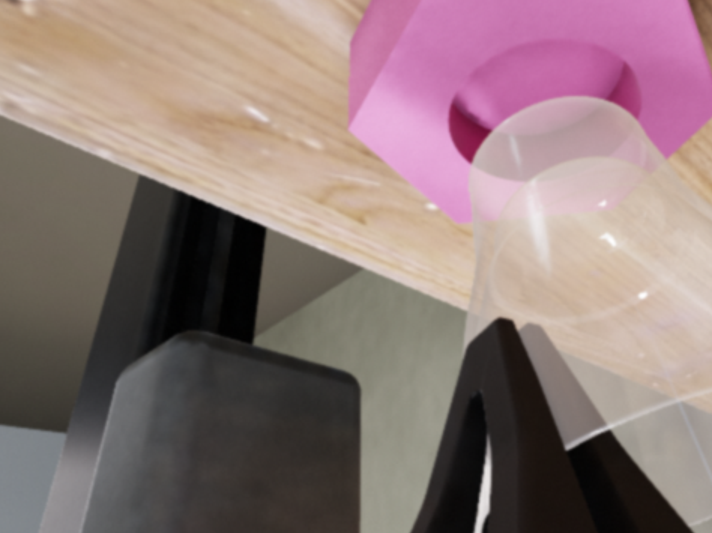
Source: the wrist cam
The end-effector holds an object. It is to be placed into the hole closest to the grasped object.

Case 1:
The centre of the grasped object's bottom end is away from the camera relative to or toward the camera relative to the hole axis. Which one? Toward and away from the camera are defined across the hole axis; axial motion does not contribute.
Away
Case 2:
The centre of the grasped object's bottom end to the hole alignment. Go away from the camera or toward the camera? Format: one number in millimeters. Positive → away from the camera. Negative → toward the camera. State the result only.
-5.7
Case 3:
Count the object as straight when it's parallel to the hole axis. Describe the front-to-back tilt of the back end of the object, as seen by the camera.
Leaning toward the camera
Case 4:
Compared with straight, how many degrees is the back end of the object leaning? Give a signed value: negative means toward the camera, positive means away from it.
-4°
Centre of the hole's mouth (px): [547, 118]
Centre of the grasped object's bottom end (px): [557, 166]
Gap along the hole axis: 16.9 mm
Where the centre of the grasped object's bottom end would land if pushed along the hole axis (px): [549, 130]
